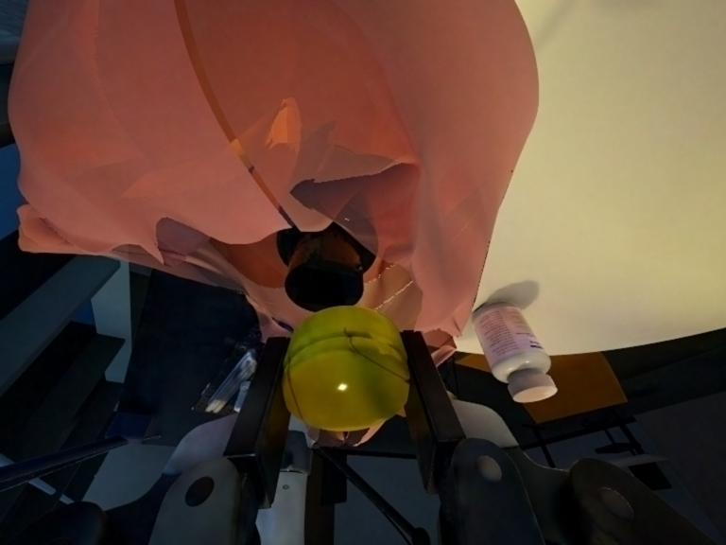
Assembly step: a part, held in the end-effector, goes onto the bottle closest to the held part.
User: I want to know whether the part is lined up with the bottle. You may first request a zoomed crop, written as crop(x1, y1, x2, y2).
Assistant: crop(260, 230, 470, 440)
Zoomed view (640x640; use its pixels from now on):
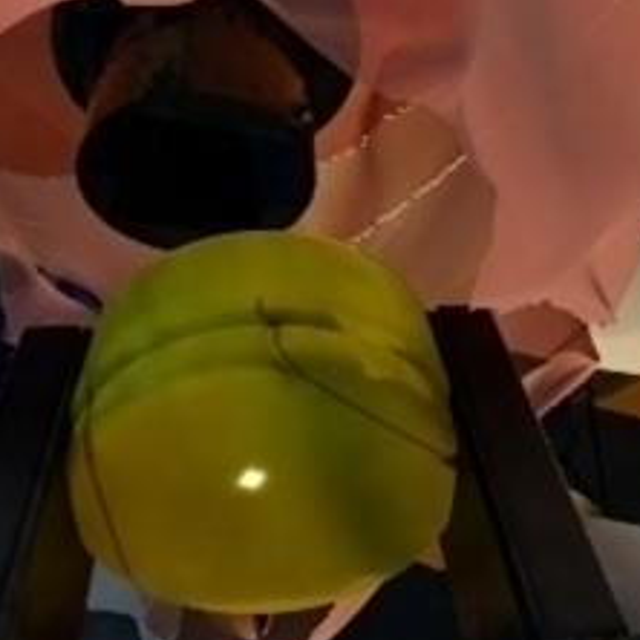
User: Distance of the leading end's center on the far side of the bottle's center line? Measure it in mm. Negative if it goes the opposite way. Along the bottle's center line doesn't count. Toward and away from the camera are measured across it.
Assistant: 3
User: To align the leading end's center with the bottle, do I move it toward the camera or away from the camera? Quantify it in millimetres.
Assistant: Toward, 3 mm
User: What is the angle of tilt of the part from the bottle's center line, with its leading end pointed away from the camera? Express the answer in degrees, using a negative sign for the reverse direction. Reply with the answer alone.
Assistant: 15
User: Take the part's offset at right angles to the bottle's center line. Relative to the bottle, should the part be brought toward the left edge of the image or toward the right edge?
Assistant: It should be brought toward the left edge.
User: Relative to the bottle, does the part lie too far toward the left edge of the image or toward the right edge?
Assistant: It lies too far toward the right edge.
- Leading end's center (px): (264, 369)
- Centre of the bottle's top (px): (197, 181)
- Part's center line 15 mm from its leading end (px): (266, 484)
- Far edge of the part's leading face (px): (256, 482)
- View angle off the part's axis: 46°
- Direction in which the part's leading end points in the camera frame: [-0.06, -0.49, 0.87]
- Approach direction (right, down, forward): [-0.05, -0.69, 0.72]
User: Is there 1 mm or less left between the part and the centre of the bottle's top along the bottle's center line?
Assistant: No
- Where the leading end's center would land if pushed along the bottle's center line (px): (264, 196)
